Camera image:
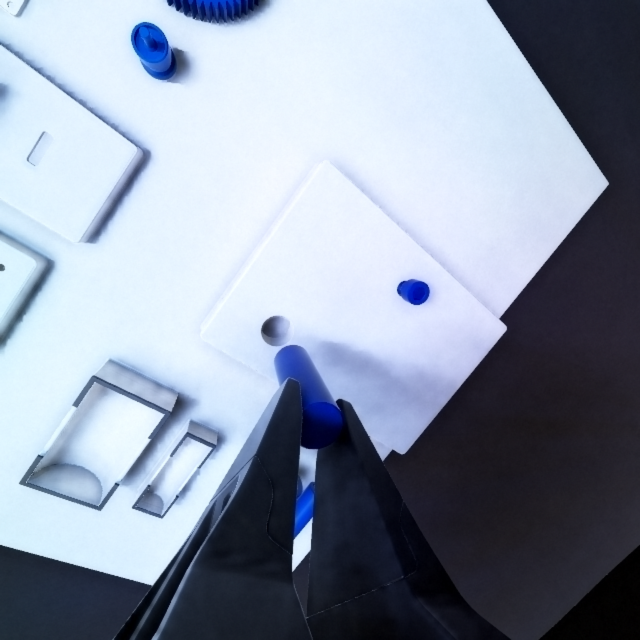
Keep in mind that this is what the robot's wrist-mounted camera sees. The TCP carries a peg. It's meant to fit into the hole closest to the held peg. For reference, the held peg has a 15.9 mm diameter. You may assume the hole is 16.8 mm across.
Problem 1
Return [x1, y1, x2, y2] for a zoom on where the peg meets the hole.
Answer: [180, 310, 370, 500]
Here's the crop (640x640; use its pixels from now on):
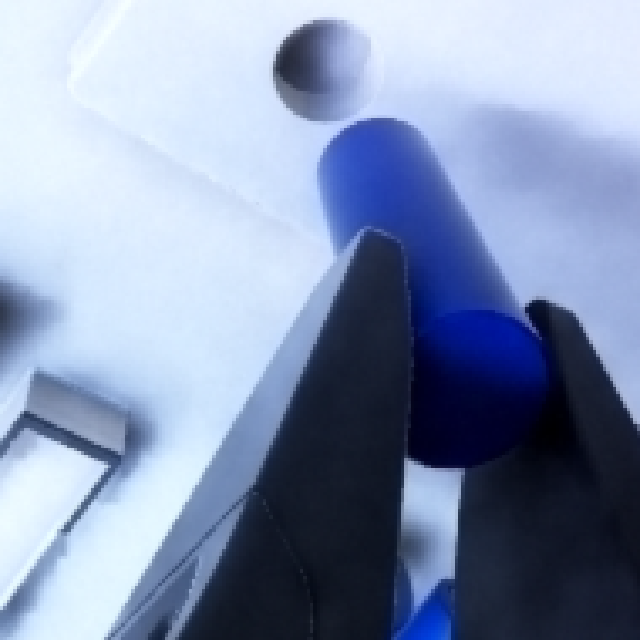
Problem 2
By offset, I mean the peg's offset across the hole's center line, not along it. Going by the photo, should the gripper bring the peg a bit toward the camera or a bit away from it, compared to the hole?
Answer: A bit toward the camera, 5 mm.
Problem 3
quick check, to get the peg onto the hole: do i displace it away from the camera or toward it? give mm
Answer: toward the camera, 5 mm
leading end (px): (377, 173)
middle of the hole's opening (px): (328, 71)
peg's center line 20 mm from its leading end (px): (405, 244)
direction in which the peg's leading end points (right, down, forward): [-0.24, -0.27, 0.93]
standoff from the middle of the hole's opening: 31 mm
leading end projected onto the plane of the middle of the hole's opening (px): (348, 94)
